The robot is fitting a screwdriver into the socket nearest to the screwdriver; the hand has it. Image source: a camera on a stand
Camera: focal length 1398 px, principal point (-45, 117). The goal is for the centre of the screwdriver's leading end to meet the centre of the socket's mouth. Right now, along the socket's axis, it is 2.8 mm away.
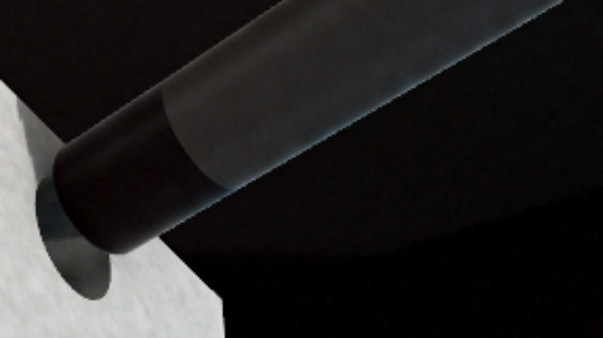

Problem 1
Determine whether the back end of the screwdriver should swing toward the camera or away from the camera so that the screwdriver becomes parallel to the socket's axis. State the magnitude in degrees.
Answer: away, 3°

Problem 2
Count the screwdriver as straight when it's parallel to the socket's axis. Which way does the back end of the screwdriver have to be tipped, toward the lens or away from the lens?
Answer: Away from the lens

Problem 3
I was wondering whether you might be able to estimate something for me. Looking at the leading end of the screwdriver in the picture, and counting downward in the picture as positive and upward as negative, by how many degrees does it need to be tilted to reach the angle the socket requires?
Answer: -7°

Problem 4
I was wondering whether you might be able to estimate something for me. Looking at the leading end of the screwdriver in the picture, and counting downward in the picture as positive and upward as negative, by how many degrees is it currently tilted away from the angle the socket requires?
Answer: +7°

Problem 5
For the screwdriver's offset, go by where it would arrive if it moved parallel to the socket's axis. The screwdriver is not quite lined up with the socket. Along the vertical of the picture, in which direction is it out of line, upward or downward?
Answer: Upward

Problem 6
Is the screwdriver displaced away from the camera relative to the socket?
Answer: Yes

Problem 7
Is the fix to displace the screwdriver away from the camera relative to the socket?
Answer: No

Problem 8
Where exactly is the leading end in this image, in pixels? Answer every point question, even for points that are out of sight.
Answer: (90, 202)

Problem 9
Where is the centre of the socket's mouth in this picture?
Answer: (73, 237)

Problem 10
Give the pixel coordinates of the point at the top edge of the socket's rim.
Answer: (46, 176)

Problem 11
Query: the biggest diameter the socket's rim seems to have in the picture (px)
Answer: 133 px

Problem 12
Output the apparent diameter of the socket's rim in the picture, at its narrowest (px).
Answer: 59 px

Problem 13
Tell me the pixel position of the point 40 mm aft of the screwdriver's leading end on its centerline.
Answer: (343, 45)

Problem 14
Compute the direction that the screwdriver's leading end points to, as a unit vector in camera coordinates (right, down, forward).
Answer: [-0.70, 0.50, 0.51]

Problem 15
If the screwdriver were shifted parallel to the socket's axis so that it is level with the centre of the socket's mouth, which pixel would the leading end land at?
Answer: (73, 210)

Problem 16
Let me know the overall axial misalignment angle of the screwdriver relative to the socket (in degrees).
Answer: 8°
